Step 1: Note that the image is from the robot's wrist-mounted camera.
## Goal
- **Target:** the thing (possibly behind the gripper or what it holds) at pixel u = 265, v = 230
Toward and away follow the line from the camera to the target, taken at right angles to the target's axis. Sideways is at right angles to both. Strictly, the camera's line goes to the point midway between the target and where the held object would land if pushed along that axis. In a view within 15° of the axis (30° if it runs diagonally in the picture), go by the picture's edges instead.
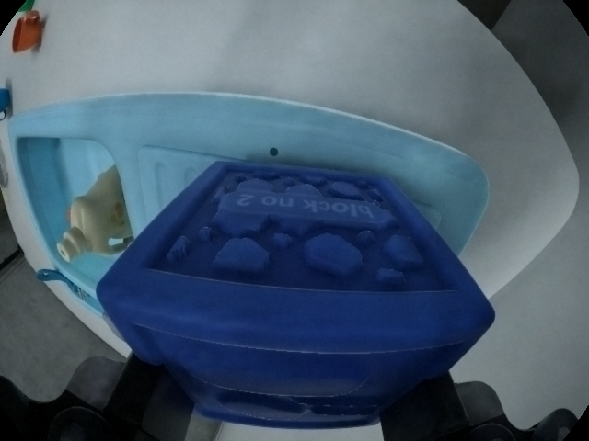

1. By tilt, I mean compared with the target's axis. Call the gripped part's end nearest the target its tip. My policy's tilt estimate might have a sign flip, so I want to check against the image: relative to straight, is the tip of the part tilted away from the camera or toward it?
The tip is tilted away from the camera.
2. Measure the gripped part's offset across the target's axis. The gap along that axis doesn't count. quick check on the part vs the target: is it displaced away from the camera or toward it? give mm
toward the camera, 7.2 mm
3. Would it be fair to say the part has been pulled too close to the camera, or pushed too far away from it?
pulled
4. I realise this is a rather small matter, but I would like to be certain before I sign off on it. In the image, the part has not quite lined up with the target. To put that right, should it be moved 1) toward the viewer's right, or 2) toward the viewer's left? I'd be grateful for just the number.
2
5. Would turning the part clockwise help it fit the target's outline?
Yes.
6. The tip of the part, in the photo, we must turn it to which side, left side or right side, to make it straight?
right
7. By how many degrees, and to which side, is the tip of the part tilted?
9° to the left
